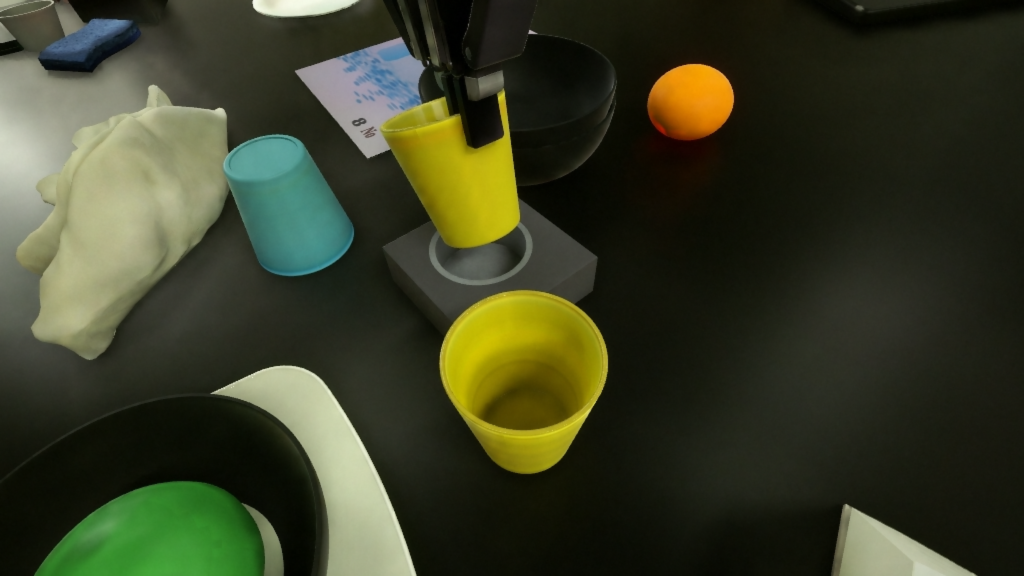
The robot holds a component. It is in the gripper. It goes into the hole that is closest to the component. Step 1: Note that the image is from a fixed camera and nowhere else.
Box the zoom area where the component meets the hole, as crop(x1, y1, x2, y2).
crop(360, 50, 650, 340)
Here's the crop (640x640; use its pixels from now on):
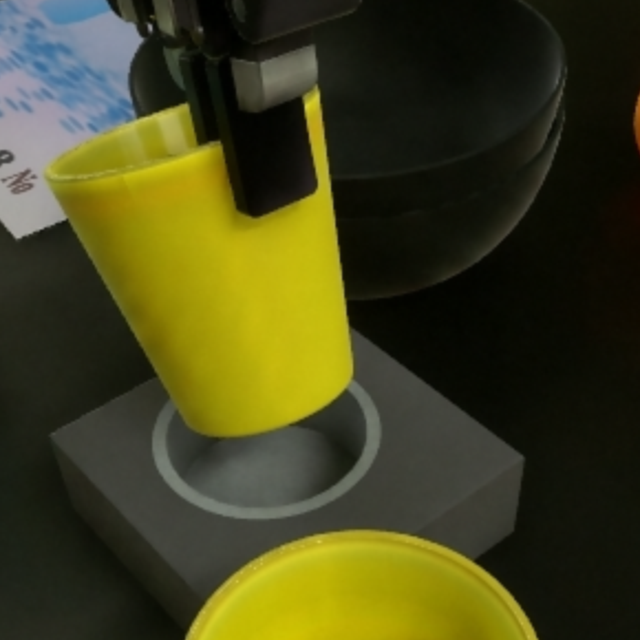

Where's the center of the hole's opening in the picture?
[266, 431]

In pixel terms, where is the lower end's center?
[269, 395]

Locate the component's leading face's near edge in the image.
[267, 434]

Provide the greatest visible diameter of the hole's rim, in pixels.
201 px

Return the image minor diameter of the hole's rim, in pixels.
142 px

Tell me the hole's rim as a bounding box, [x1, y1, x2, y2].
[166, 364, 367, 508]

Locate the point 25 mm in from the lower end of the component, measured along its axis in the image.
[244, 321]

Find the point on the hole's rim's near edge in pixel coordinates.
[274, 507]

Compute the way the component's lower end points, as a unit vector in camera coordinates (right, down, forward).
[0.26, 0.82, 0.51]

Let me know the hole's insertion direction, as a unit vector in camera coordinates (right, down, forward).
[0.03, 0.64, 0.77]

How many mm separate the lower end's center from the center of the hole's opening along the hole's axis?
11.0 mm

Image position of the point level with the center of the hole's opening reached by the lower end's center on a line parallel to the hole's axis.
[272, 420]

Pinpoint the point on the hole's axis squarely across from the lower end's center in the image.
[263, 406]

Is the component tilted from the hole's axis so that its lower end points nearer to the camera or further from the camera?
Nearer

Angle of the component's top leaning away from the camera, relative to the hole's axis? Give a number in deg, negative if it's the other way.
20

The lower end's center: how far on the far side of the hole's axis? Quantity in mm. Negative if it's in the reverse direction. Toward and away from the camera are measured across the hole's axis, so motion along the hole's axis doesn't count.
4.9

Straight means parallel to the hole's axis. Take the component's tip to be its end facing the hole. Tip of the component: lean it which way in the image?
Left

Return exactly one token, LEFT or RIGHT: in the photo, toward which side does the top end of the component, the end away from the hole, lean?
LEFT
